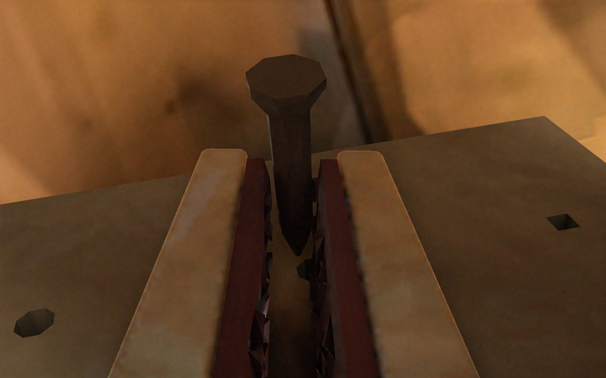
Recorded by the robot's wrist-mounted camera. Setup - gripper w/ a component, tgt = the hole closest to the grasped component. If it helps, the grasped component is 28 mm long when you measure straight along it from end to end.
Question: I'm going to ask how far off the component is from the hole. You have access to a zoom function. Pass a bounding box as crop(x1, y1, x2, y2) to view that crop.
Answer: crop(100, 0, 470, 370)
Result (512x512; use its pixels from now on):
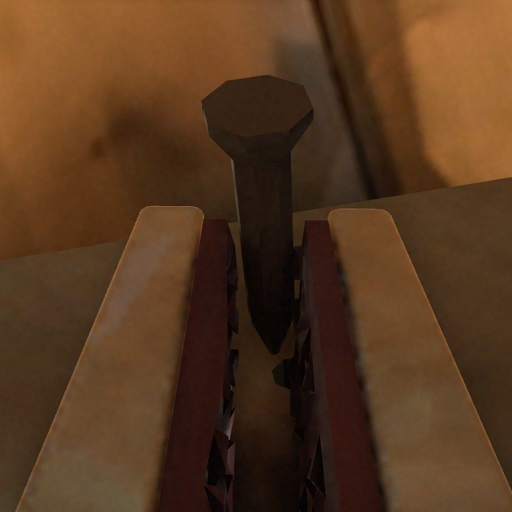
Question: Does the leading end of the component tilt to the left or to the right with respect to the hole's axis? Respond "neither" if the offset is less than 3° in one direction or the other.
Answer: neither
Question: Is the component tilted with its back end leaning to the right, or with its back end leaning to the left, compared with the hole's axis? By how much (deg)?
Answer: right, 1°
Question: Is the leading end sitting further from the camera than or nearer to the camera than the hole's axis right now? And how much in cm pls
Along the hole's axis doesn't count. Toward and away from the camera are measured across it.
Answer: nearer, 0.07 cm
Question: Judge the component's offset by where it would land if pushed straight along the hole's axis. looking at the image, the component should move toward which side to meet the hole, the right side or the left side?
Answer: the right side
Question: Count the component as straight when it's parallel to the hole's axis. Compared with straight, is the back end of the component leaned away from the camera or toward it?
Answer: Toward the camera
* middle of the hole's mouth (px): [297, 372]
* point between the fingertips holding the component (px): [264, 301]
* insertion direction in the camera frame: [0.07, 0.84, 0.54]
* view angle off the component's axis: 41°
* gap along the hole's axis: 0.36 cm
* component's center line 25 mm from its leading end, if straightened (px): [251, 107]
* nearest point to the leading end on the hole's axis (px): [295, 344]
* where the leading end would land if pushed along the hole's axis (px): [276, 379]
